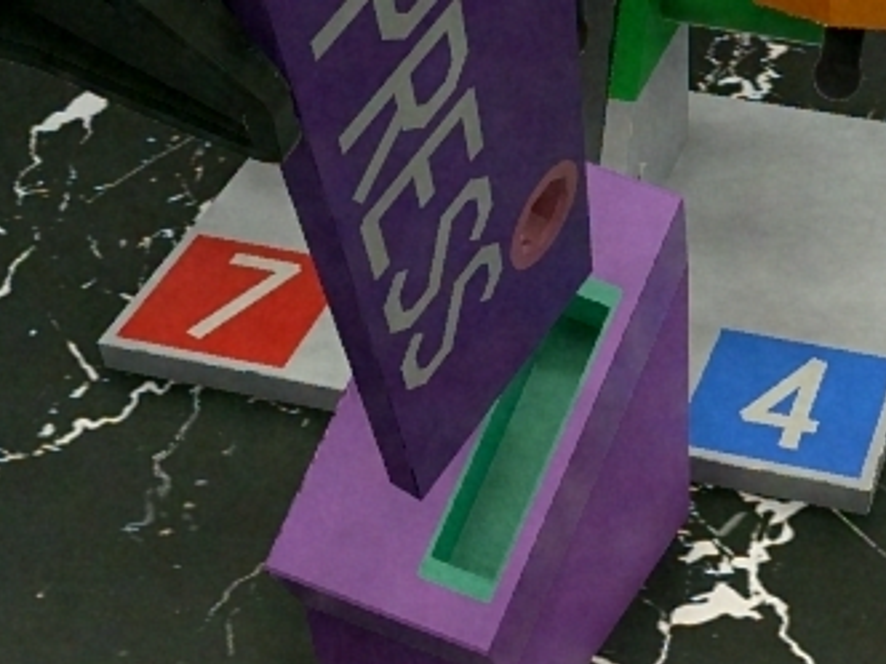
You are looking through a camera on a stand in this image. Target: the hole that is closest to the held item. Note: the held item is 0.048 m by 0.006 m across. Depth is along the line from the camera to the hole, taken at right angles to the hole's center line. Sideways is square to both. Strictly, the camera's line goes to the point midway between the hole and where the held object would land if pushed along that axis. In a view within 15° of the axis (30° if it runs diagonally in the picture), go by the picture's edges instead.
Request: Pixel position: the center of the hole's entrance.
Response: (521, 430)

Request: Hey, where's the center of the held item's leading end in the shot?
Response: (494, 374)

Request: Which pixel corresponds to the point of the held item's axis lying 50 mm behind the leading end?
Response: (459, 190)

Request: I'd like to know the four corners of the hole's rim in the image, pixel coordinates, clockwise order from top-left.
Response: (549, 283), (611, 306), (493, 581), (429, 557)

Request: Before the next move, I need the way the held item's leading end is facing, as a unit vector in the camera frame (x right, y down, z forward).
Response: [-0.05, 0.33, 0.94]

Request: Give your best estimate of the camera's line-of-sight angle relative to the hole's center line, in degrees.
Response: 19°

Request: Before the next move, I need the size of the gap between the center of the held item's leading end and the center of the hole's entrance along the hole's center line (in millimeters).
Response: 33.6 mm

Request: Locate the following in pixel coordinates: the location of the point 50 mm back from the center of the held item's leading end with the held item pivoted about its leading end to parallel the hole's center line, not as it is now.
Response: (440, 239)

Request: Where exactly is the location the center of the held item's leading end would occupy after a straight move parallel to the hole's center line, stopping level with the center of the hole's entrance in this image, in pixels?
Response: (520, 440)

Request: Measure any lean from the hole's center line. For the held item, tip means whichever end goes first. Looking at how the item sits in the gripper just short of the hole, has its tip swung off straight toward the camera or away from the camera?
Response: Its tip has swung 6° toward the camera.

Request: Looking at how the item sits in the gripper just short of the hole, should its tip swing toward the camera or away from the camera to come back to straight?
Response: Its tip should swing 6° away from the camera.

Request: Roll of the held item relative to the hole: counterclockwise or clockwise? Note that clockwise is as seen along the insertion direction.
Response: Clockwise

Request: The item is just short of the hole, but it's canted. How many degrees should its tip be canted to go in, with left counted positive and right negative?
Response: -5°

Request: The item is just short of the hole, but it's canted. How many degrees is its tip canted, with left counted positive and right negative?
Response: +5°

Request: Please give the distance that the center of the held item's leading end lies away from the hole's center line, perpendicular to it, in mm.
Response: 1.8 mm
